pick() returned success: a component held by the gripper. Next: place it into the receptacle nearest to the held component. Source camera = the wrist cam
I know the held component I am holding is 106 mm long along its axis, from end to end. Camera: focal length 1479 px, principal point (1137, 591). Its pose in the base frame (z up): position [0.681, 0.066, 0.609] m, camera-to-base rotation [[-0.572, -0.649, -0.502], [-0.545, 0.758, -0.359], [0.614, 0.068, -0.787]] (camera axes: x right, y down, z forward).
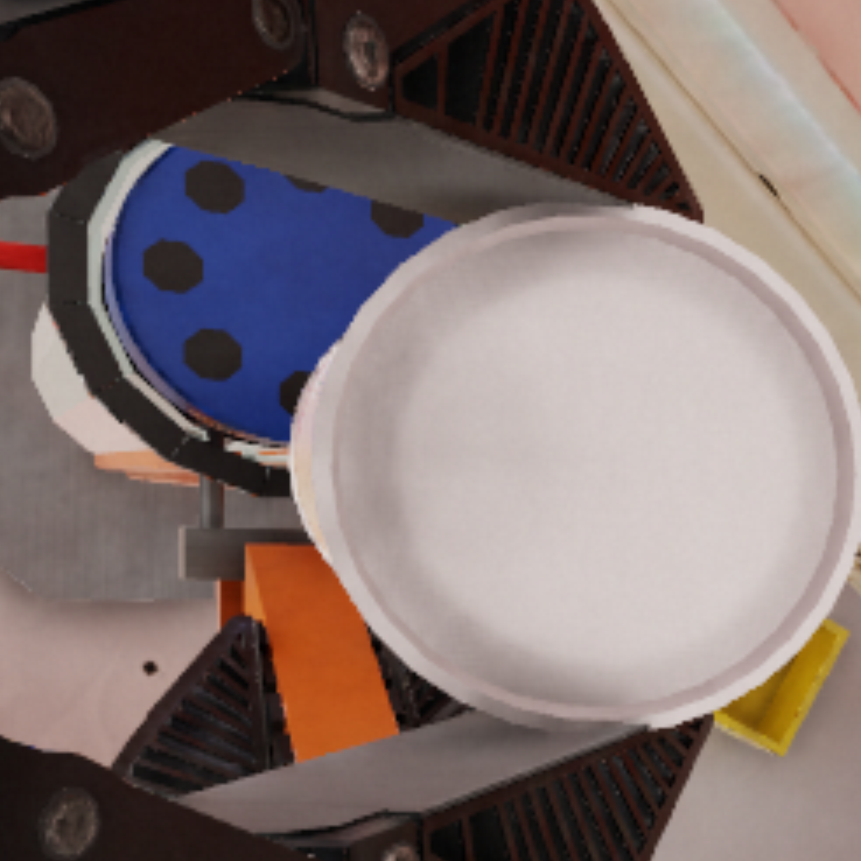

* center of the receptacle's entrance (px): (309, 286)
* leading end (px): (488, 463)
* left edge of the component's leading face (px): (288, 463)
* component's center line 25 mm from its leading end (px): (509, 465)
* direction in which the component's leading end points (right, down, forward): [-0.51, -0.08, 0.85]

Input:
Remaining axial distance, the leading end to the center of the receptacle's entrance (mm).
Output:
Unclear when looking along the axis: about 23 to 55 mm. A side view would help.
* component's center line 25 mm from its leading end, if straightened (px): (529, 464)
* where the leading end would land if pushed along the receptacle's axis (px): (445, 463)

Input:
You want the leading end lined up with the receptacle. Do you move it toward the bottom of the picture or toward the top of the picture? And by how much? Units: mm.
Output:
32.3 mm up

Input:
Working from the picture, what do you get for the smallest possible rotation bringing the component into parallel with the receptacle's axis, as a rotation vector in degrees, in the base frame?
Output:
[5, -5, 0]

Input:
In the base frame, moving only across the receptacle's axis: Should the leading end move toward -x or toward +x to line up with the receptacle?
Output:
+x

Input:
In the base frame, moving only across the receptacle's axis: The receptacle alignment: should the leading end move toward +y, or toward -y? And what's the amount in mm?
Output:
8.4 mm -y

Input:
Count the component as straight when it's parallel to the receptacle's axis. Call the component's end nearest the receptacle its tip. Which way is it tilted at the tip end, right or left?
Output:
right

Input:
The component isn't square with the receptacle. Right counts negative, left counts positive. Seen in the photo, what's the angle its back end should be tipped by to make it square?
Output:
-7°

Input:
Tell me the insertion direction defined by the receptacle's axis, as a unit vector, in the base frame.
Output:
[0.00, 0.00, -1.00]
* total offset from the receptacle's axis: 38.9 mm
